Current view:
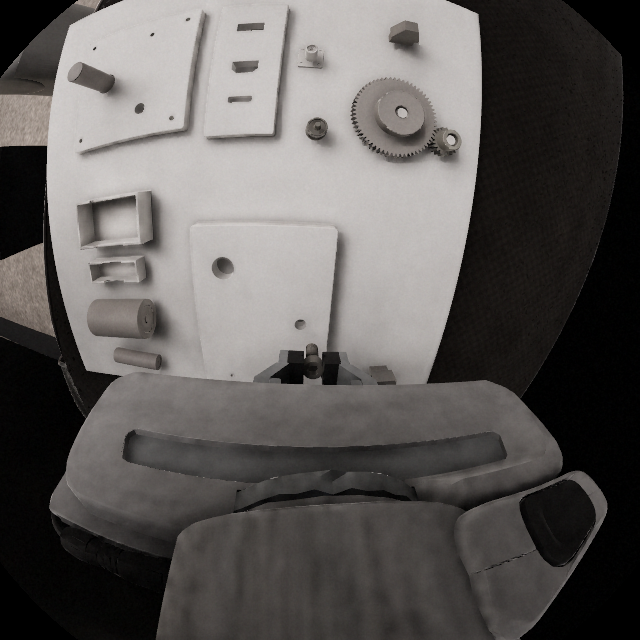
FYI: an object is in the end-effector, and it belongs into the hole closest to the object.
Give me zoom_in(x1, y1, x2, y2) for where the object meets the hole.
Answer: zoom_in(260, 300, 360, 400)
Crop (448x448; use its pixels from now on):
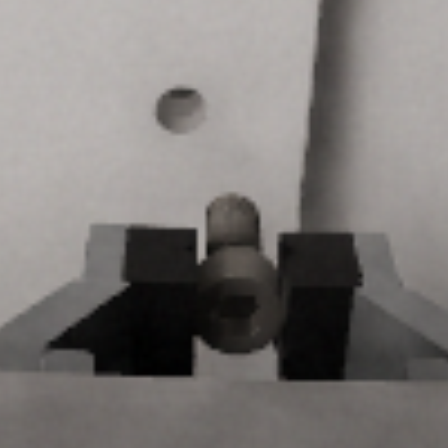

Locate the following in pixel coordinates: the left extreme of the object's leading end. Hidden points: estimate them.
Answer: (205, 217)

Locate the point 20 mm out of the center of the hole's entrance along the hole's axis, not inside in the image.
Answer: (183, 170)

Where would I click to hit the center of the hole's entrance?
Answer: (181, 111)

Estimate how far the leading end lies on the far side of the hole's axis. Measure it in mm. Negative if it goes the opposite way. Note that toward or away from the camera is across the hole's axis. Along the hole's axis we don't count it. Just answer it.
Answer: 2.4

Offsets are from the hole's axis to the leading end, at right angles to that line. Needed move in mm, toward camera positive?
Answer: 2.4 mm

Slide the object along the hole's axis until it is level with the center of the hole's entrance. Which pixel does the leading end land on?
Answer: (224, 121)

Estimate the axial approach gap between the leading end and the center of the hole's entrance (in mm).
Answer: 30.4 mm

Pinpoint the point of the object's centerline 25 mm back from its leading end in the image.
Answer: (236, 303)

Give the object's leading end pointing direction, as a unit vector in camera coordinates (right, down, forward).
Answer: [-0.05, -0.38, 0.92]

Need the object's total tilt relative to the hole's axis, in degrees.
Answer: 5°
